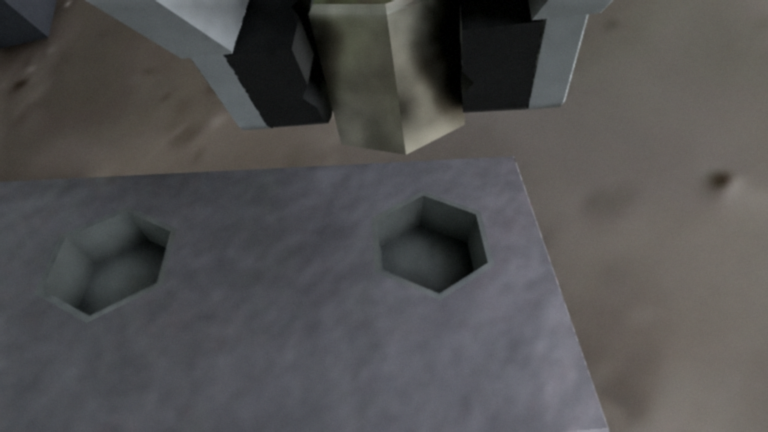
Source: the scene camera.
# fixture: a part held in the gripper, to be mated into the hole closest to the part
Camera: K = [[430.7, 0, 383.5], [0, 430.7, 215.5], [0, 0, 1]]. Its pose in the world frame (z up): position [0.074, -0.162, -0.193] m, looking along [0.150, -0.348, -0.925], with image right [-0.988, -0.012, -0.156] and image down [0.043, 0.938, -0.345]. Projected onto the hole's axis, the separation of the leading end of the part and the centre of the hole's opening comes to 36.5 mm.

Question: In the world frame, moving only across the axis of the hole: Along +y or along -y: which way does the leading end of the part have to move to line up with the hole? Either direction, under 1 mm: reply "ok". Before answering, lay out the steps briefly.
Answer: Move right ≈ 8.9 mm, along [-0.99, 0.11, -0.12]
Move to the far side ≈ -1.1 mm, along [-0.07, -0.95, -0.29]
y: 8.9 × 0.11 + -1.1 × -0.95 = 2.0 mm
So: +y
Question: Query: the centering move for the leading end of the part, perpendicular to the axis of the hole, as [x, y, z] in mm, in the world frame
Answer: [-8.7, 2.0, -0.8]
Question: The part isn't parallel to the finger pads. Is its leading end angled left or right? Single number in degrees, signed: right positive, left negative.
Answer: 0
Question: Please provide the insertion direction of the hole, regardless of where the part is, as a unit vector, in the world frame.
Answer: [0.15, 0.28, -0.95]
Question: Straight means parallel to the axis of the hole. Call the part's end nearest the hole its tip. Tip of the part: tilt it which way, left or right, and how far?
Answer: 10° to the left
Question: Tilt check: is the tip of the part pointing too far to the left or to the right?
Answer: right
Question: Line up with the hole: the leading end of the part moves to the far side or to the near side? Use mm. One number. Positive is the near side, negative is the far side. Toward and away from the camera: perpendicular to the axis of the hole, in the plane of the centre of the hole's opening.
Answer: 1.1
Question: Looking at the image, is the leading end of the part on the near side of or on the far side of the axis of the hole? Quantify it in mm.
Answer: Far side, 1.1 mm
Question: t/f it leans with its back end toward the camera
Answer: false
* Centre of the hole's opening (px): [430, 240]
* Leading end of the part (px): [399, 116]
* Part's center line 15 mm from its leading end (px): [387, 30]
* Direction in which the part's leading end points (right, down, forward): [0.15, 0.73, 0.67]
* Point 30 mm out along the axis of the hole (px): [445, 152]
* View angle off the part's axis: 61°
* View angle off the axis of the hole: 34°
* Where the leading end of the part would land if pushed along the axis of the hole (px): [394, 232]
